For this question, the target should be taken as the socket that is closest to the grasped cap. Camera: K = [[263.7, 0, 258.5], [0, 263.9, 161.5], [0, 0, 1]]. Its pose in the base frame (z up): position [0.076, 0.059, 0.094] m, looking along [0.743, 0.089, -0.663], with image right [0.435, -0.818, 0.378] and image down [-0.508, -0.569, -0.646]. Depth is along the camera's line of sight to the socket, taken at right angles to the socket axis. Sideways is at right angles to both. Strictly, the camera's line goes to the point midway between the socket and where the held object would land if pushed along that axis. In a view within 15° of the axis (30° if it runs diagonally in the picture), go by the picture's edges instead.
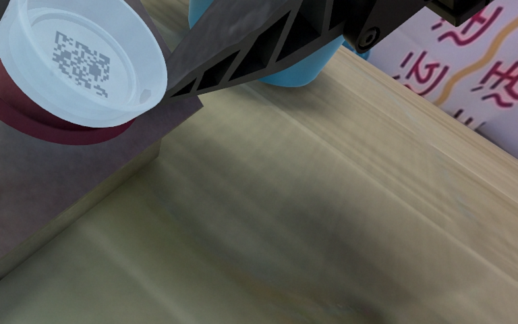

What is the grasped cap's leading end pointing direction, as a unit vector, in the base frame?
[-0.14, 0.57, -0.81]
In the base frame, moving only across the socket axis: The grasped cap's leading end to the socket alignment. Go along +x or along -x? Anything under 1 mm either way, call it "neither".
+x
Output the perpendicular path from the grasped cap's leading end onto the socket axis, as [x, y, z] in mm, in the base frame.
[3.2, 2.9, 2.2]
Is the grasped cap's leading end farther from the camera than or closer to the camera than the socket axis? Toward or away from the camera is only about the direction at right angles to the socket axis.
closer
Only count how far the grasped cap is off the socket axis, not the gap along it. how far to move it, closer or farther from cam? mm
farther, 4 mm
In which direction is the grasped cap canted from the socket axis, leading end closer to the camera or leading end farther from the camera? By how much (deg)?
closer, 8°
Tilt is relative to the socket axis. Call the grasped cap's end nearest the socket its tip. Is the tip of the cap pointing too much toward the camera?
Yes
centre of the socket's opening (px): (67, 67)
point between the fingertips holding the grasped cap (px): (79, 72)
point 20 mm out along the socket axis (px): (99, 35)
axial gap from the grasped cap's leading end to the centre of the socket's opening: 11 mm
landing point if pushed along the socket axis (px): (65, 83)
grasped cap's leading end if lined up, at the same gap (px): (84, 51)
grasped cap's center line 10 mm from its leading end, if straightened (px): (99, 51)
